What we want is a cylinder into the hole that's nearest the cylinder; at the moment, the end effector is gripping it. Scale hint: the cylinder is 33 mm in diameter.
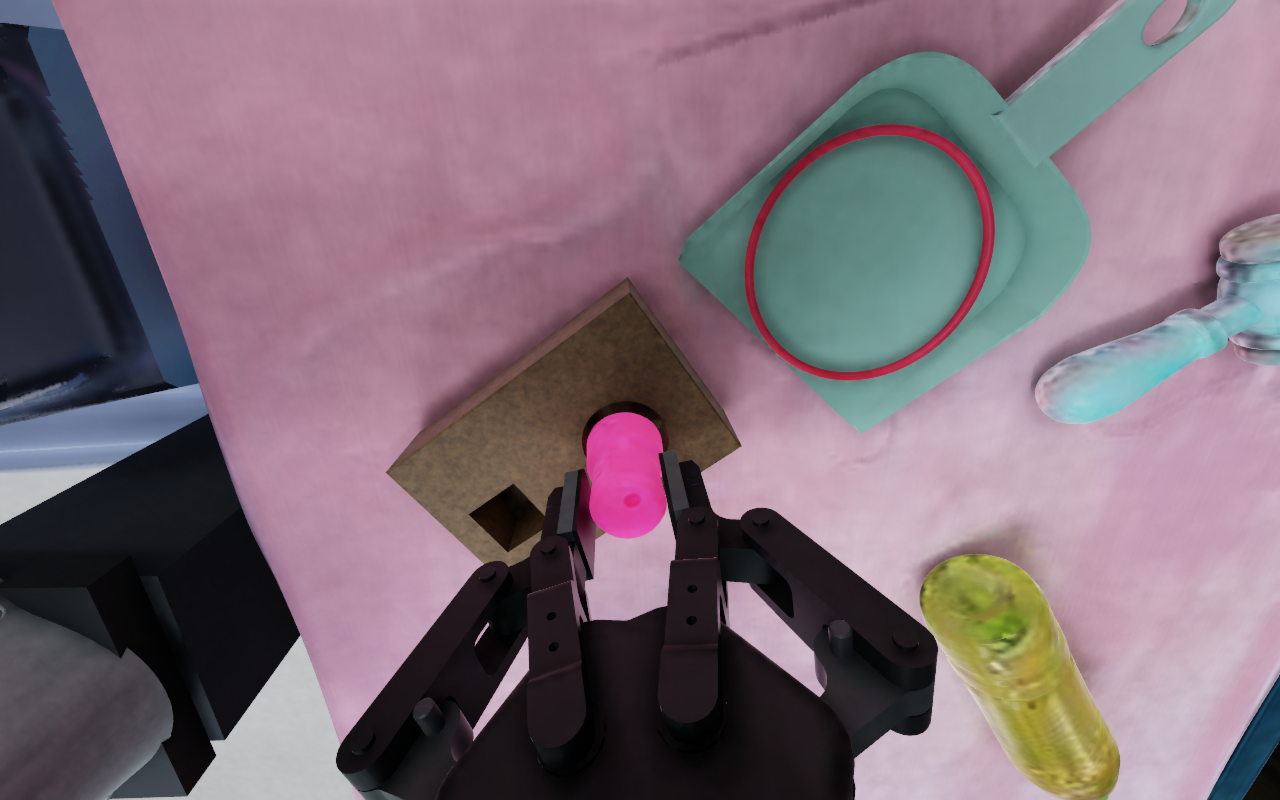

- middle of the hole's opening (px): (625, 441)
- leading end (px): (624, 443)
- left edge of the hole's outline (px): (581, 443)
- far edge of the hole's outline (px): (627, 479)
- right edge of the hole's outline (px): (669, 439)
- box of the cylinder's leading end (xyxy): [587, 410, 660, 473]
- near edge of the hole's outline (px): (624, 401)
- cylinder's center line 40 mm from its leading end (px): (627, 499)
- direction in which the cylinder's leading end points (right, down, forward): [-0.06, -0.45, 0.89]
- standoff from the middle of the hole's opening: 1.7 mm
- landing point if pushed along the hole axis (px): (624, 441)
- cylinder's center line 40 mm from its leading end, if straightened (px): (626, 492)
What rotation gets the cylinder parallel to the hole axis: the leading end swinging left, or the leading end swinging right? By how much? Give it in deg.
right, 1 deg
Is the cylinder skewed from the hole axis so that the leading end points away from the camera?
no
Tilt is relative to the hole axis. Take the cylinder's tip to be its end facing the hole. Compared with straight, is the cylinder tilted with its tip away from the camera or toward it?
It's tilted with its tip toward the camera.
